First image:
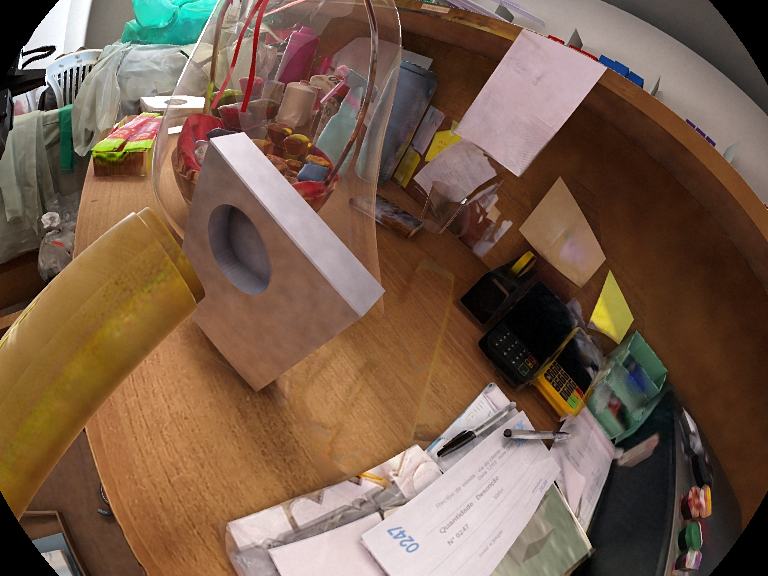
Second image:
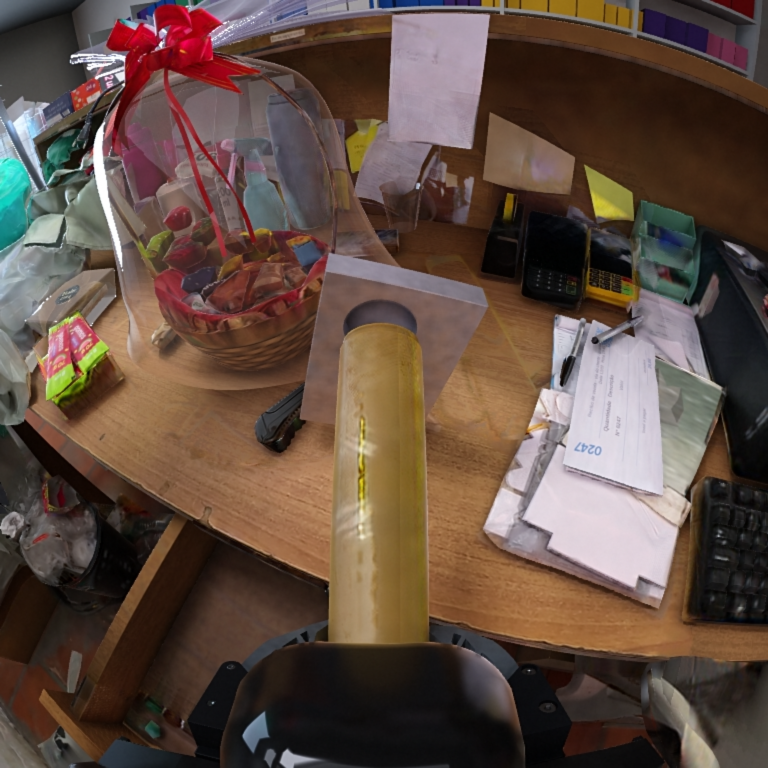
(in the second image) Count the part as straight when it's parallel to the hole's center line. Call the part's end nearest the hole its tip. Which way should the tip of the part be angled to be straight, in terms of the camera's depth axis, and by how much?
Away from the camera, 15°
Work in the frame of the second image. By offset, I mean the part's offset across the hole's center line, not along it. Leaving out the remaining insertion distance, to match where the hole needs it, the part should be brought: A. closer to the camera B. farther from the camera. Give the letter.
B
